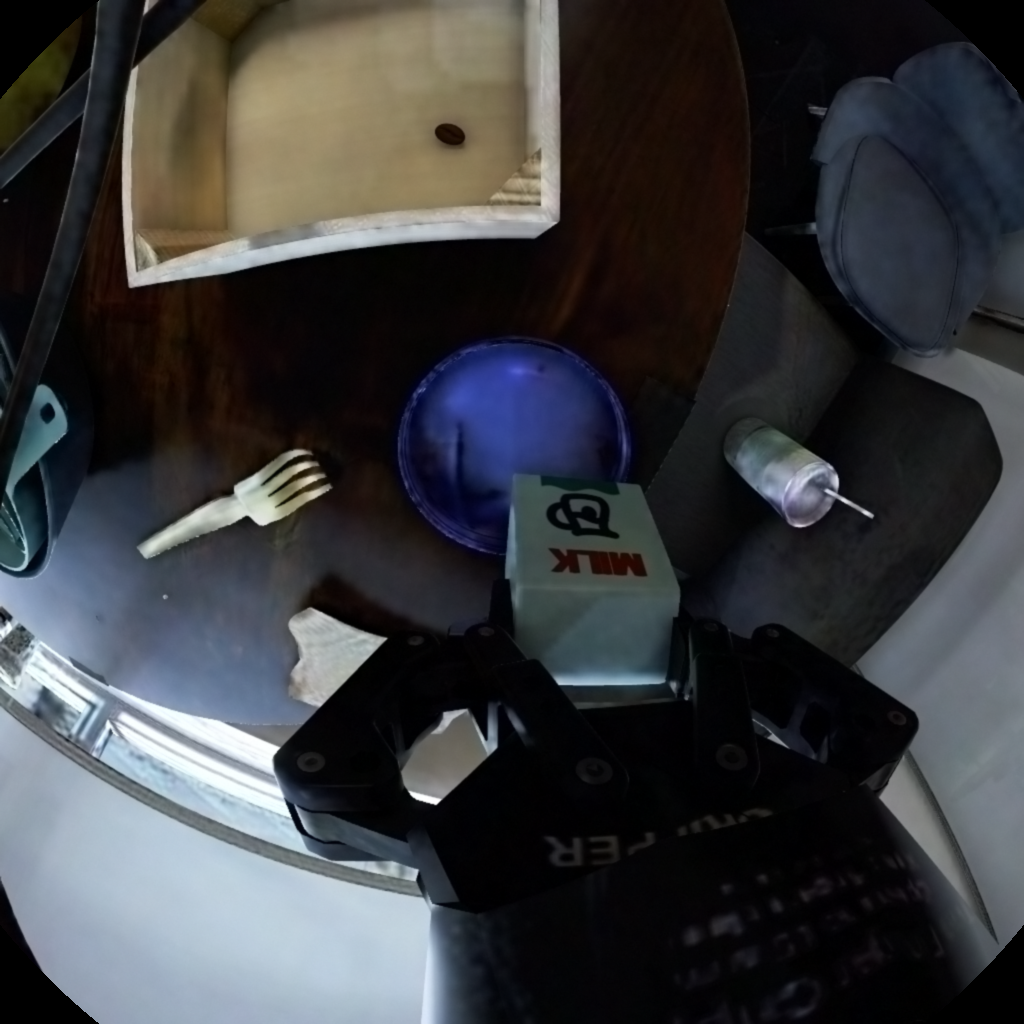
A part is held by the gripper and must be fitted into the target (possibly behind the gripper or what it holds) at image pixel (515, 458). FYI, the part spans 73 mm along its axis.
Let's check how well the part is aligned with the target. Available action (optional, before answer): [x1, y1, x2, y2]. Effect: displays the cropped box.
[280, 280, 850, 850]
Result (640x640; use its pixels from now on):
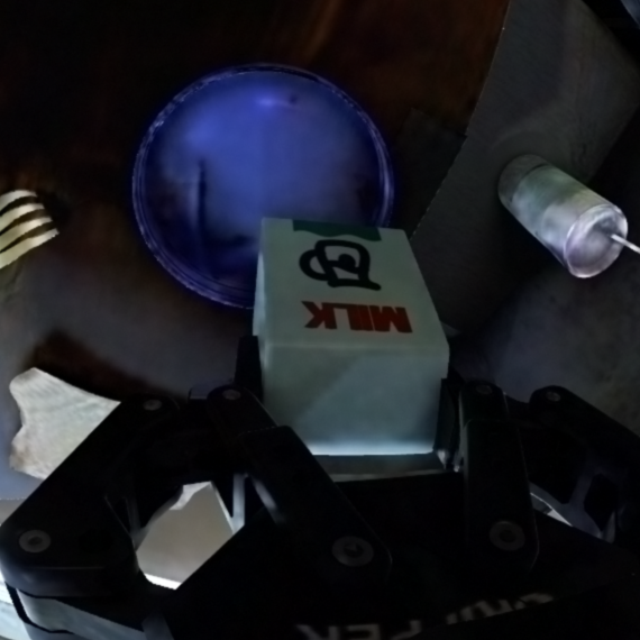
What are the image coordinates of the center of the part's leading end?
x=324, y=276
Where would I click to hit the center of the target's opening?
x=264, y=200
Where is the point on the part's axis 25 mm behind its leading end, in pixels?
x=331, y=325
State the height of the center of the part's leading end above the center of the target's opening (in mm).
7.3 mm
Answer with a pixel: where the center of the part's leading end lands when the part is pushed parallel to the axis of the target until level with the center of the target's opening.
x=322, y=266
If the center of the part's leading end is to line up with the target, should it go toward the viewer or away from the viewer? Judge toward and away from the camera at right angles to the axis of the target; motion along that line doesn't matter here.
Toward
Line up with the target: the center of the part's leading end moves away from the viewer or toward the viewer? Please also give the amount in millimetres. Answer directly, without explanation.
Toward, 31.6 mm
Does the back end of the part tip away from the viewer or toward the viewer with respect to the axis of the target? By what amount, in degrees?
Away, 9°
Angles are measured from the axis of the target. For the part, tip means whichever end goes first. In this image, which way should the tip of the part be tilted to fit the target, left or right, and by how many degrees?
Left, 4 degrees
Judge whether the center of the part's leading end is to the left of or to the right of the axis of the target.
Right
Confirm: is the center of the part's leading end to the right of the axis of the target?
Yes
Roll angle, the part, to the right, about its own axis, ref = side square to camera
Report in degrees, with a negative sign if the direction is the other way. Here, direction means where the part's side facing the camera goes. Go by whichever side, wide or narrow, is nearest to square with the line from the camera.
16
